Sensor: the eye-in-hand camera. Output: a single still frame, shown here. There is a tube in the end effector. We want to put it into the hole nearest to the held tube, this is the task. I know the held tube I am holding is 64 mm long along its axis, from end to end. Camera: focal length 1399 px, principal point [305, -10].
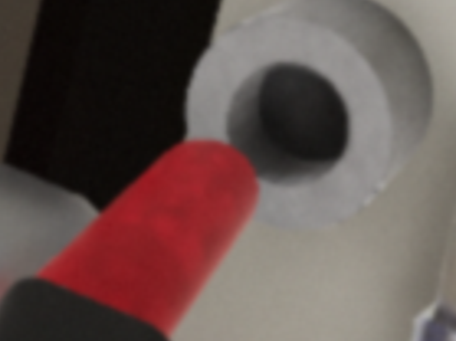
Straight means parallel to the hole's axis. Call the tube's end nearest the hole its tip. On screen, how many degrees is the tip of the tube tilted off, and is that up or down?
4°, up
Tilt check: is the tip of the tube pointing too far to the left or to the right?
left
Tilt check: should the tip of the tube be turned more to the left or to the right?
right
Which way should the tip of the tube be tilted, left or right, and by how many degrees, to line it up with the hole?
Right, 5 degrees
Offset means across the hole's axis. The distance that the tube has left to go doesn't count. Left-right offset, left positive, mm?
-2 mm
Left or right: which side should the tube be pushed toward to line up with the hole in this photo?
left
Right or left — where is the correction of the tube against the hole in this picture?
Left
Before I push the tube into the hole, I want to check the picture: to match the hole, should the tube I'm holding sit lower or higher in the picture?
lower
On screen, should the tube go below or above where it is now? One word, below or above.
below
